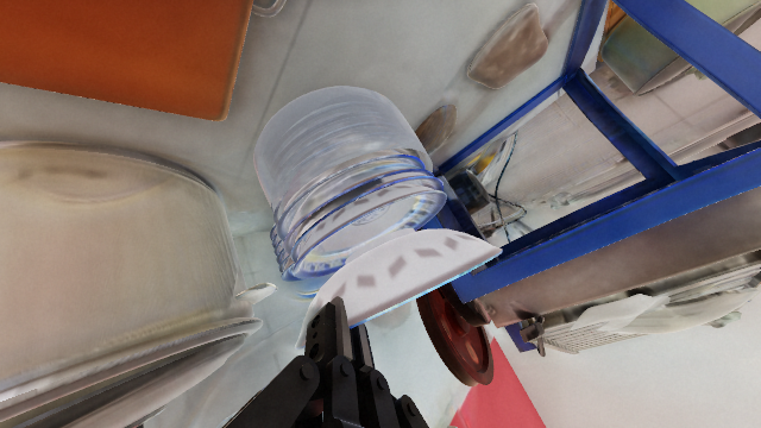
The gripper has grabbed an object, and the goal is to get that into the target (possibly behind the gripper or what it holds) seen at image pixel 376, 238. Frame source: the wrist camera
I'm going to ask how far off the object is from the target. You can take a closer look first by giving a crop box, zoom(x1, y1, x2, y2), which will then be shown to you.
zoom(100, 10, 490, 400)
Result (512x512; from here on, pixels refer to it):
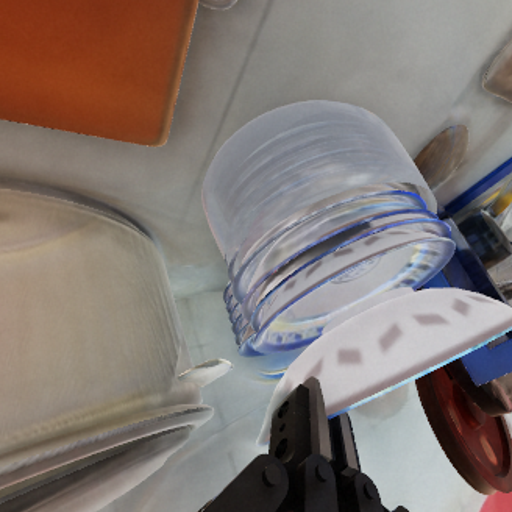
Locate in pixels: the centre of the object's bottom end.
[368, 311]
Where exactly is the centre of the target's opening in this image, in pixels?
[362, 300]
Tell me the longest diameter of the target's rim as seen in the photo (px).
210 px
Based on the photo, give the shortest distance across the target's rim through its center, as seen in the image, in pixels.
49 px
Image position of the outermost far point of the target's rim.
[370, 315]
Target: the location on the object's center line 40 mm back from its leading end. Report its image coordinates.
[393, 365]
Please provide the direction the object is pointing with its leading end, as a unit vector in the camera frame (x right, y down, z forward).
[-0.42, -0.85, 0.32]
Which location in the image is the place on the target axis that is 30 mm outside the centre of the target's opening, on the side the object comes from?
[379, 333]
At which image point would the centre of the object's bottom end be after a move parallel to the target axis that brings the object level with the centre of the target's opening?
[358, 292]
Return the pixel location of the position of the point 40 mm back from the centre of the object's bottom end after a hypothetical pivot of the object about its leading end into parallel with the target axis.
[394, 364]
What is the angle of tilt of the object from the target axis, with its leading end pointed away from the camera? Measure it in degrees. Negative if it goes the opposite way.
1
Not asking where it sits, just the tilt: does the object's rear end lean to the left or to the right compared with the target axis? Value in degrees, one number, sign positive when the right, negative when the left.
-1
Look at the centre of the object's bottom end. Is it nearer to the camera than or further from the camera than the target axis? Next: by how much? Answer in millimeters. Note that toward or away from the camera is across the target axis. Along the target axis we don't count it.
Can't tell exactly from this view: probably between 43.0 mm nearer and 18.0 mm nearer. A closer look or another angle would help.
